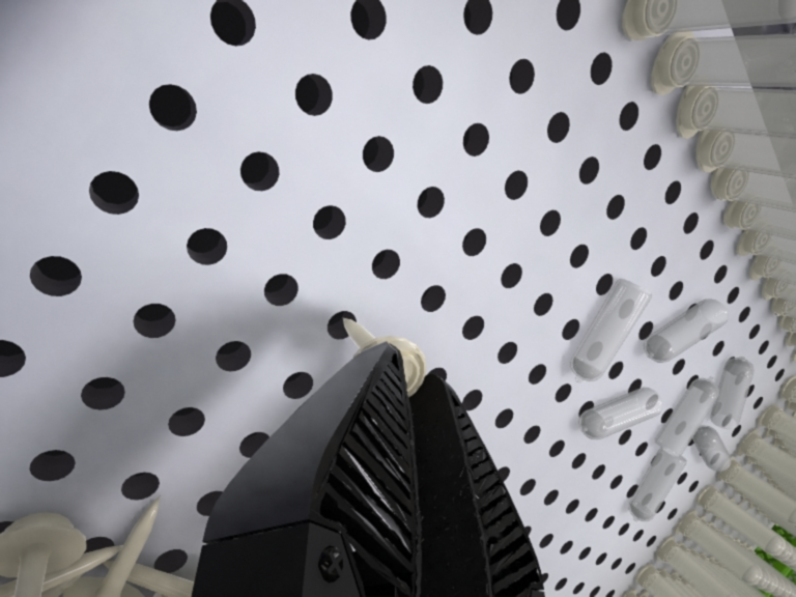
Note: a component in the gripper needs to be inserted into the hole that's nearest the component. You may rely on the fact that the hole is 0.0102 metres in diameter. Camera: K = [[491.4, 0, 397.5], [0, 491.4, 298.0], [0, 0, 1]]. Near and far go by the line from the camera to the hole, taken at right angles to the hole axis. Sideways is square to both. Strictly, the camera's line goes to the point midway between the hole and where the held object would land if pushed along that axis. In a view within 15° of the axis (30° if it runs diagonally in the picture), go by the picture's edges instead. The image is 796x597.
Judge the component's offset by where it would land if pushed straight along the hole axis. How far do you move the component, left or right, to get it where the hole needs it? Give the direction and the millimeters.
1.8 mm left
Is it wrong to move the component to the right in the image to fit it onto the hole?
Yes
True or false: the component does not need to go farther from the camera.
False
